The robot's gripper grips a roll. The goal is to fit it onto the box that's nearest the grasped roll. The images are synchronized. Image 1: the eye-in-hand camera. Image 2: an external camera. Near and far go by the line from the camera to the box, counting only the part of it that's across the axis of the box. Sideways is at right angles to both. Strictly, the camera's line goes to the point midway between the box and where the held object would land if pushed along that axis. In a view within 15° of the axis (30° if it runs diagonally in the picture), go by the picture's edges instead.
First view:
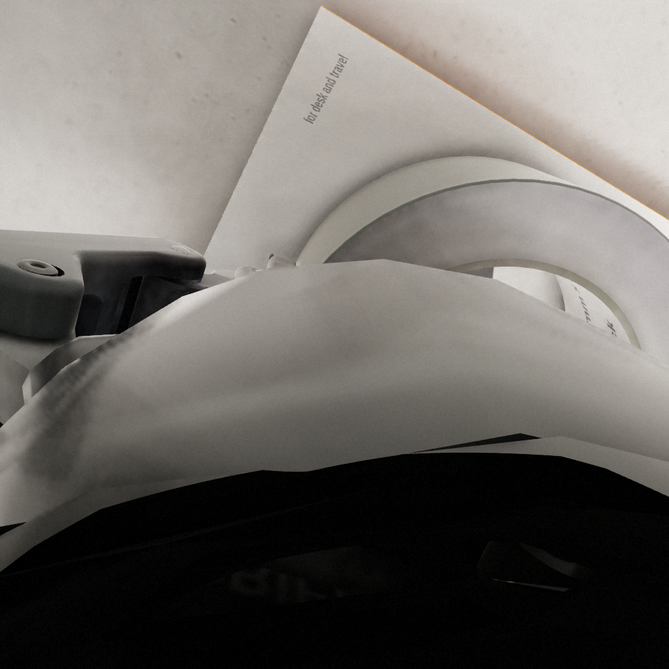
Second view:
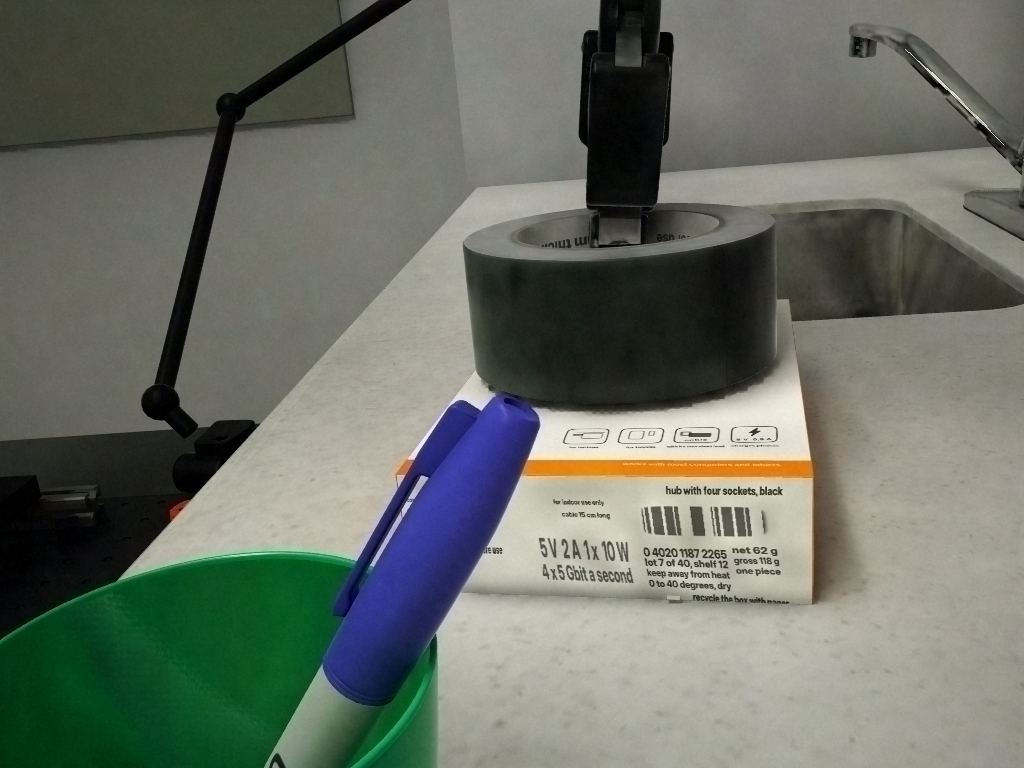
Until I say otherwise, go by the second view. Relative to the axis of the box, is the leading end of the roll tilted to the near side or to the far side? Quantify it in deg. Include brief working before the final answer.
If it were straight, the roll would be seen about 72° from end-on
It's seen about 73° from end-on
Its tail end leans 73 - 72 = 1° to the far side, so its leading end points to the near side
Answer: 1° to the near side
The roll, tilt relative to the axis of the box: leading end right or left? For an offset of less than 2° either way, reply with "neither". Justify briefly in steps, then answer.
Leading end at x=623, y=354
30 mm back along its center line: x=619, y=279
If it were straight, that would be at x=618, y=279
The difference has a component of 0.3 px right
At about 2.62 px/mm, that's 0.3 / 2.62 = 0.1 mm
Its tail end leans asin(0.1 / 30) = 0° that way
Answer: neither
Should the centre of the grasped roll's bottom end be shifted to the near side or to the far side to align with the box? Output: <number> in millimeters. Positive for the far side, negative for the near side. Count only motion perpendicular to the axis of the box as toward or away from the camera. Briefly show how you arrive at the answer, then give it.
The second view: leading end at x=623, y=354, box at x=629, y=369
The first view: leading end at x=452, y=334, box at x=481, y=336
Let g be the gap along the axis, d the offset away from the second view's camera, and s the offset to the right in the second view
s ≈ -2.0 mm
In the second view it looks 6.3 mm out along the axis: 0.95 g + 0.32 d = 6.3
In the first view it looks -5.5 mm out along the axis: 0.47 g - 0.73 d - 0.5 s = -5.5
Solving: g = 3.0 mm, d = 10.8 mm
Answer: -10.8
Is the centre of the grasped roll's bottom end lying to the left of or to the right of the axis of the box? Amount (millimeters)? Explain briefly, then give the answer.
Leading end at x=623, y=354, box at x=629, y=369
Gap along the axis ≈ 3.1 mm
Pushed straight on, it lands at x=623, y=361
Its miss has a component of 5.2 px left
Scale that way ≈ 2.59 px/mm
Offset = 5.2 / 2.59 = 2.0 mm
Answer: 2.0 mm left
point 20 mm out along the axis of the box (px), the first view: x=497, y=361
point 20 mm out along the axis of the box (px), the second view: x=626, y=319
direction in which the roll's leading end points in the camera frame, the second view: [0.09, 0.95, 0.31]
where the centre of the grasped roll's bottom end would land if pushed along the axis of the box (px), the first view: x=450, y=331
